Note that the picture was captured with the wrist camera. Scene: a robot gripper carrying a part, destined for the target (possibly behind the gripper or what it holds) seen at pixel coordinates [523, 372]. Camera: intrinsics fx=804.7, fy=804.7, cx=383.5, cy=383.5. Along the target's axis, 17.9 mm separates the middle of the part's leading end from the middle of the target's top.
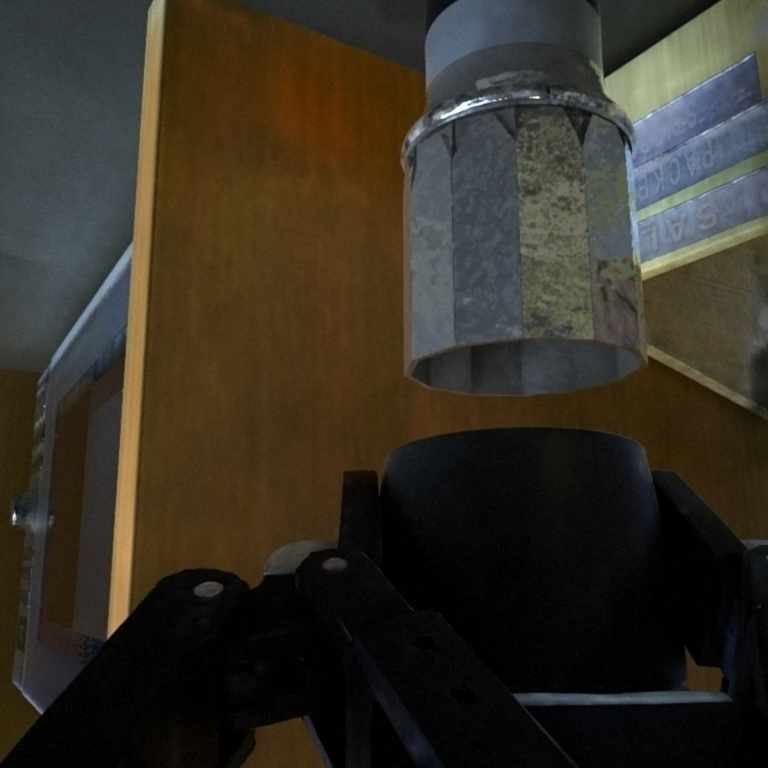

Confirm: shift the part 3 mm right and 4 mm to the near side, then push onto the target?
Not yet. That move goes the wrong way. Swing the part's rear end 3° to the far side, pivoting on its leading end. Shift the part 3 mm right and 4 mm to the far side. Then guide it straight on.
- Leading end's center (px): (511, 455)
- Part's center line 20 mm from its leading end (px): (517, 556)
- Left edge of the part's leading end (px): (385, 460)
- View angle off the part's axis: 79°
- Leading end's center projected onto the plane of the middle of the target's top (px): (507, 368)
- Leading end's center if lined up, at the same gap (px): (527, 457)
